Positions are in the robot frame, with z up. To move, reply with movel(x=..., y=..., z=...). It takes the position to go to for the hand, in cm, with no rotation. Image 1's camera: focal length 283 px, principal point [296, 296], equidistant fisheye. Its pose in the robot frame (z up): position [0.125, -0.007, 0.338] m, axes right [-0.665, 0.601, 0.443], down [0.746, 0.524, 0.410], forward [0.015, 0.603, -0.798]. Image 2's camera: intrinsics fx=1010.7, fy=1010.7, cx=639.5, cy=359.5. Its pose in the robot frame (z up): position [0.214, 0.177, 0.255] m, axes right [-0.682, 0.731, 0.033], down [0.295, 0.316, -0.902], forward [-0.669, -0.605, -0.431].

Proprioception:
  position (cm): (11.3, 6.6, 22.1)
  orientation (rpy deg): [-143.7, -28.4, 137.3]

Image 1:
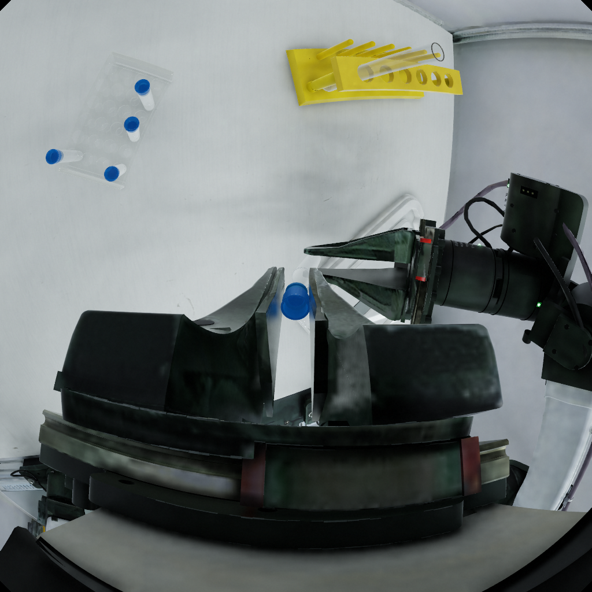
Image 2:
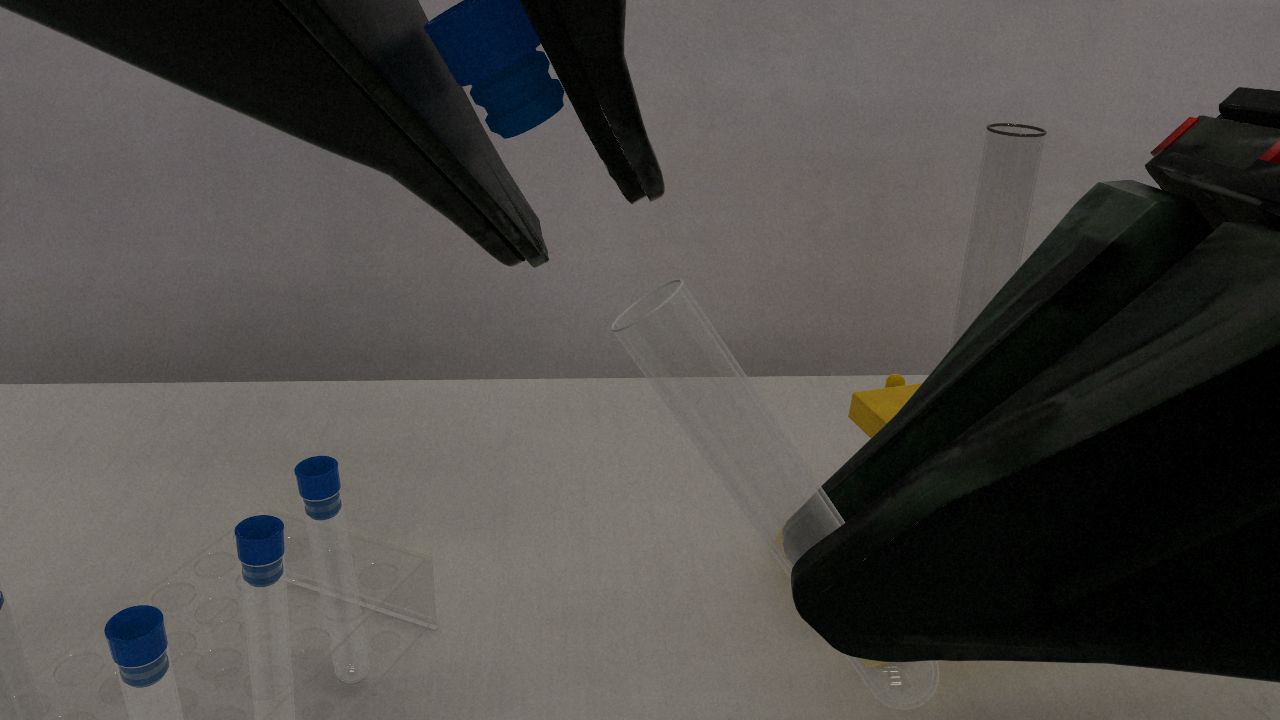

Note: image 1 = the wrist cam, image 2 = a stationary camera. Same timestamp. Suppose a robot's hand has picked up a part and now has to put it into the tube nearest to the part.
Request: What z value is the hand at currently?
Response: 22.1 cm

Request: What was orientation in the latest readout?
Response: [-143.7, -28.4, 137.3]

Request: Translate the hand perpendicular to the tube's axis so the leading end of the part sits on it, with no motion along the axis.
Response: movel(x=11.4, y=6.5, z=22.0)
